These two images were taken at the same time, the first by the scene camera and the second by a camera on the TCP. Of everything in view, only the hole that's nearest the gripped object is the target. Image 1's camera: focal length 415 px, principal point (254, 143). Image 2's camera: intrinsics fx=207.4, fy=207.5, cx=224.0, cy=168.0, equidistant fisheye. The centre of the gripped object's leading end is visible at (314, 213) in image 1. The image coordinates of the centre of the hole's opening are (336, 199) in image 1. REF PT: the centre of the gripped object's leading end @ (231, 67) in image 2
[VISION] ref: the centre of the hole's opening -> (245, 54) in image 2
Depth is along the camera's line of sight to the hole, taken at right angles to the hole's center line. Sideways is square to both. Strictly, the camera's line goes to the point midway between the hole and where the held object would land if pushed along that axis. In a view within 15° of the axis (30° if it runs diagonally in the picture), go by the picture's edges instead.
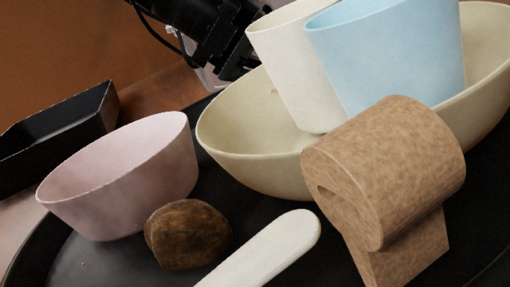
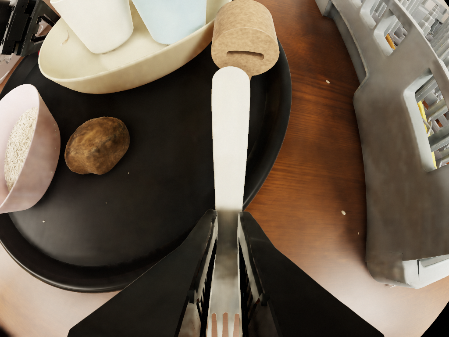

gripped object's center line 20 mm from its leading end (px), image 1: (271, 249)
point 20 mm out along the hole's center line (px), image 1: (290, 232)
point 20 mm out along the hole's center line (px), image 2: (246, 77)
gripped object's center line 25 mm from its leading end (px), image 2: (230, 101)
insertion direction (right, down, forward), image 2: [0.03, -0.96, 0.29]
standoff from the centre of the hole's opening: 6.5 mm
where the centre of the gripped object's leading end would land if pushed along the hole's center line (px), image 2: (231, 60)
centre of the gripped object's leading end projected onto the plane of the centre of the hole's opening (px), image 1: (328, 204)
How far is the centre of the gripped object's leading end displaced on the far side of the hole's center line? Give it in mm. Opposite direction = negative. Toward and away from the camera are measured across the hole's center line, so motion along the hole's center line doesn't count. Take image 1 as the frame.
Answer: 9.9
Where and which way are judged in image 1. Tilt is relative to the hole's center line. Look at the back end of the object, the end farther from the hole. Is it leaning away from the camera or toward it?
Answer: Away
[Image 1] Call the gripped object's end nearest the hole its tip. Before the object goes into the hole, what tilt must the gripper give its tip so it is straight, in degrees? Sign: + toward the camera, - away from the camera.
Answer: -3°
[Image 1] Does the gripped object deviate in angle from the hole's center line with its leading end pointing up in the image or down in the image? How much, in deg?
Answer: up, 5 degrees
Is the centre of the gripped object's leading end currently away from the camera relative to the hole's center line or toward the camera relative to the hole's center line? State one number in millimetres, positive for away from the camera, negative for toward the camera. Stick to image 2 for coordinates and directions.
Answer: 4.9
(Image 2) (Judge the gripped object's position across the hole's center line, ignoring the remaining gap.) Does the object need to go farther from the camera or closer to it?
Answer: Closer to the camera, by 4.9 mm.
